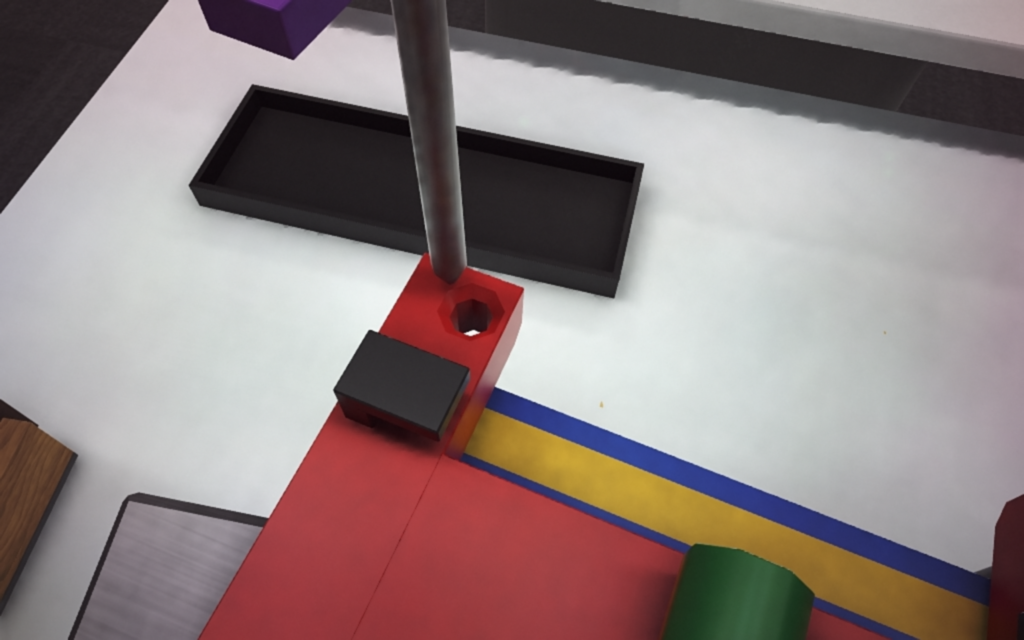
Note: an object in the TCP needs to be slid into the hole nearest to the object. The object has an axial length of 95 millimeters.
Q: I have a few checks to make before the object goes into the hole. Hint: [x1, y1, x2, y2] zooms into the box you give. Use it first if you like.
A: [380, 150, 590, 360]
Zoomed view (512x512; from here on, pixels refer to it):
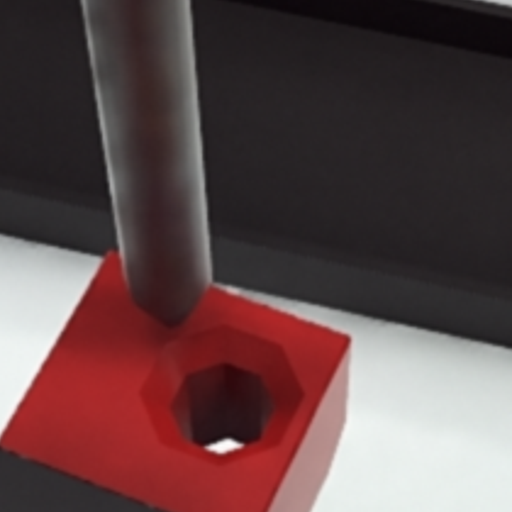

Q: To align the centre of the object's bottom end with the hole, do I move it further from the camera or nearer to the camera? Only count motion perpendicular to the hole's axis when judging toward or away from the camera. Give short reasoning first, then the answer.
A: Leading end at (172, 317), hole at (221, 393)
Gap along the axis ≈ 1.3 mm
Pushed straight in, it lands at (173, 326)
Its miss has a component of 70.0 px further from the camera
Scale that way ≈ 11.28 px/mm
Offset = 70.0 / 11.28 = 6.2 mm
Answer: nearer

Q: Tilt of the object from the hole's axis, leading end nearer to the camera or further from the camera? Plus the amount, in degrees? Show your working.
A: Leading end at (172, 317)
30 mm back along its center line: (139, 38)
If it were straight, that would be at (146, 45)
The difference has a component of 7.6 px further from the camera
At about 12.46 px/mm, that's 7.6 / 12.46 = 0.6 mm
Its back end leans asin(0.6 / 30) = 1° that way, so its leading end points nearer to the camera
Answer: nearer, 1°

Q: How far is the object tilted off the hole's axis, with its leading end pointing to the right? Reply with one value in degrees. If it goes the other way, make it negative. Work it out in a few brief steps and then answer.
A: Leading end at (172, 317)
30 mm back along its center line: (139, 38)
If it were straight, that would be at (146, 45)
The difference has a component of 6.0 px to the left
At about 16.52 px/mm, that's 6.0 / 16.52 = 0.4 mm
Its back end leans asin(0.4 / 30) = 1° that way, so its leading end points to the right
Answer: +1

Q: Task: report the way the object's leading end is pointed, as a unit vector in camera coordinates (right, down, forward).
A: [-0.01, 0.52, 0.85]

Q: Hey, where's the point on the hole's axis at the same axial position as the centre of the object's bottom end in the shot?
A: (221, 384)

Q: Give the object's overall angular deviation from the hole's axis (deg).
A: 1°
